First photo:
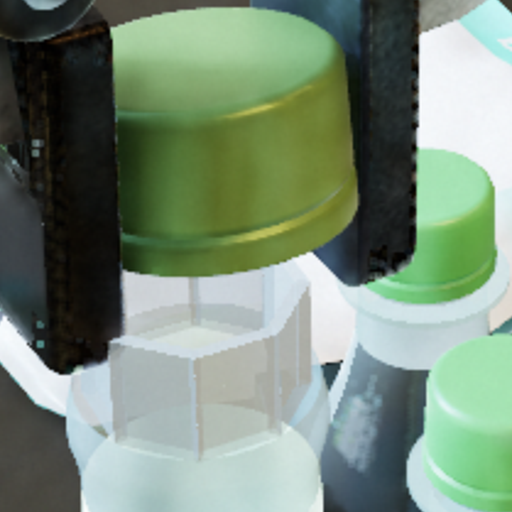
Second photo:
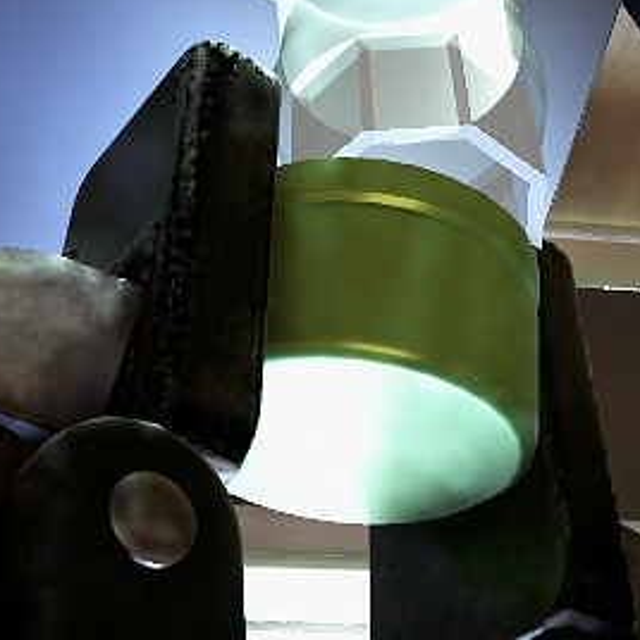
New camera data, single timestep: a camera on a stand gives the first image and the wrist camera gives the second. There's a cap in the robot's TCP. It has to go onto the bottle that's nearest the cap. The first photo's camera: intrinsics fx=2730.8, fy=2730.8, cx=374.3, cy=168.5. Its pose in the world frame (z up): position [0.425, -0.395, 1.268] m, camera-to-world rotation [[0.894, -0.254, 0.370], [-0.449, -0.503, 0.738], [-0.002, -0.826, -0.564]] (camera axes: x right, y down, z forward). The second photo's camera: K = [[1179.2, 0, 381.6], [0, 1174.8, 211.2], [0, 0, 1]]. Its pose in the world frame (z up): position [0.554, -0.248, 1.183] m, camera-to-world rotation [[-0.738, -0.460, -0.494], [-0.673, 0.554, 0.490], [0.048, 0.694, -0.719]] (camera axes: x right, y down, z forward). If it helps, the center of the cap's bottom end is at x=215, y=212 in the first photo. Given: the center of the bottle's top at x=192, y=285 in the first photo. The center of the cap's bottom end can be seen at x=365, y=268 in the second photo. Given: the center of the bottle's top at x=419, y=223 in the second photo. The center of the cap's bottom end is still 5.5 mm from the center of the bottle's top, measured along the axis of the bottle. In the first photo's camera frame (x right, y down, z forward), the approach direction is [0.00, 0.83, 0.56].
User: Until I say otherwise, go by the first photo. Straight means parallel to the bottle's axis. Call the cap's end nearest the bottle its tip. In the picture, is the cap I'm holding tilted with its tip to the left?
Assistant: No
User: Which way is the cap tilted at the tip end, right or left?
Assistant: Right
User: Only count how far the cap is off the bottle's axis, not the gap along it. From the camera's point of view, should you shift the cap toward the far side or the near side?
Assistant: The near side
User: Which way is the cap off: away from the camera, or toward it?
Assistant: away
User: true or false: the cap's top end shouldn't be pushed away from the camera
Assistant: true
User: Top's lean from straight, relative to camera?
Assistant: 10° away from the camera.
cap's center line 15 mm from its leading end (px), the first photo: x=198, y=67
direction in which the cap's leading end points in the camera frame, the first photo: [0.08, 0.91, 0.41]
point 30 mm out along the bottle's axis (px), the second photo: x=451, y=544
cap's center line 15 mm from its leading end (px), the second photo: x=346, y=437
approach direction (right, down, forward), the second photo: [-0.05, -0.69, 0.72]
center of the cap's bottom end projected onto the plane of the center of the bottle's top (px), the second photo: x=363, y=220
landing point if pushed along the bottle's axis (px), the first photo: x=217, y=259
